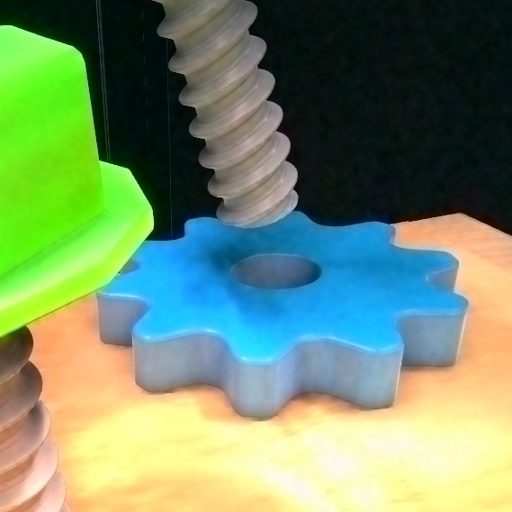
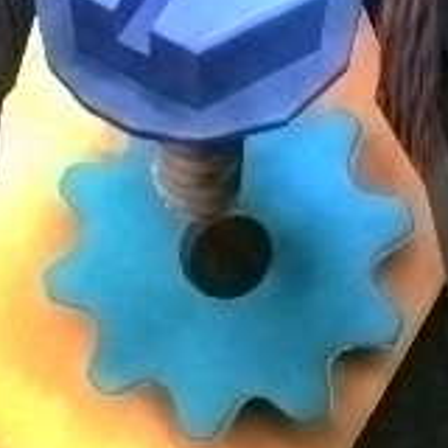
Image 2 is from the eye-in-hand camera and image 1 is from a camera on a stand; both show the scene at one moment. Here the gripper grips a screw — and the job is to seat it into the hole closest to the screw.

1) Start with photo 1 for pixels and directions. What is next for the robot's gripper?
Tilt the screw's tail end 16° right and 8° farther from the camera, pivoting on its leading end. Shift the screw 2.7 mm right and 7.4 mm farther from the camera. Then slide it straight in.
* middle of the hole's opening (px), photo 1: x=275, y=270
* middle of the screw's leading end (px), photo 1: x=258, y=212
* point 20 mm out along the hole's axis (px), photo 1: x=281, y=130
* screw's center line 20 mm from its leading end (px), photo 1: x=215, y=62
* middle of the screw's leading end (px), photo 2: x=200, y=187
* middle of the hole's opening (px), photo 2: x=225, y=252
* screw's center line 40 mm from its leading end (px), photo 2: x=202, y=34
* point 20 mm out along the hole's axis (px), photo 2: x=204, y=236
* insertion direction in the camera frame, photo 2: [0.20, 0.31, 0.93]
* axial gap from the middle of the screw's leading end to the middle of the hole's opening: 11.3 mm
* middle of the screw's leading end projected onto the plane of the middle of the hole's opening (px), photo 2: x=213, y=199
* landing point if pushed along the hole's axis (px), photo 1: x=255, y=290

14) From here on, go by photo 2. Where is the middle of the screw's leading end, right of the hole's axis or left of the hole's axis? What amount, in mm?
left, 1.7 mm

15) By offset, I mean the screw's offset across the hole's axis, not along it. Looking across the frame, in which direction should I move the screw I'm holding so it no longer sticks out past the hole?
To the right.
